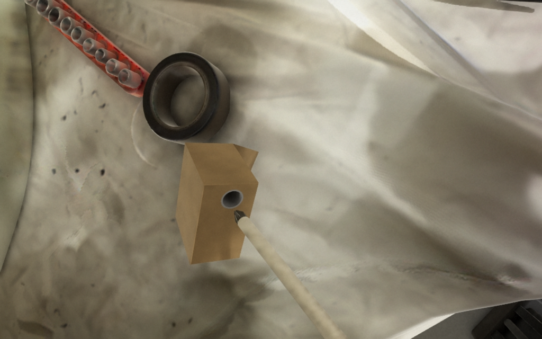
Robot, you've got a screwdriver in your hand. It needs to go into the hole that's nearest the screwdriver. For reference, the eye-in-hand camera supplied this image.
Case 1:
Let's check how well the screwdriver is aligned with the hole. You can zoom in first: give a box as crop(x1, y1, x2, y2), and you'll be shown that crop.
crop(150, 160, 290, 300)
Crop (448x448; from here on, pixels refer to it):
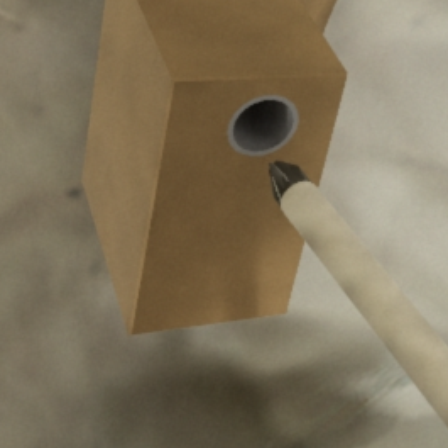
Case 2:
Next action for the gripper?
Swing the screwdriver's back end 8° left, pivoting on its leading end. Move the screwdriver 5.5 mm away from the camera. Then guide it straight in.
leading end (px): (273, 165)
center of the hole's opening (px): (263, 126)
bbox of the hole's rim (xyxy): [232, 99, 293, 151]
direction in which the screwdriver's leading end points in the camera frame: [-0.51, -0.46, 0.73]
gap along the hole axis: 13.2 mm
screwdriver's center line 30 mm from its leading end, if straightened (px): (367, 351)
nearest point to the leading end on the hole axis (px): (296, 189)
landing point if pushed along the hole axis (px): (240, 102)
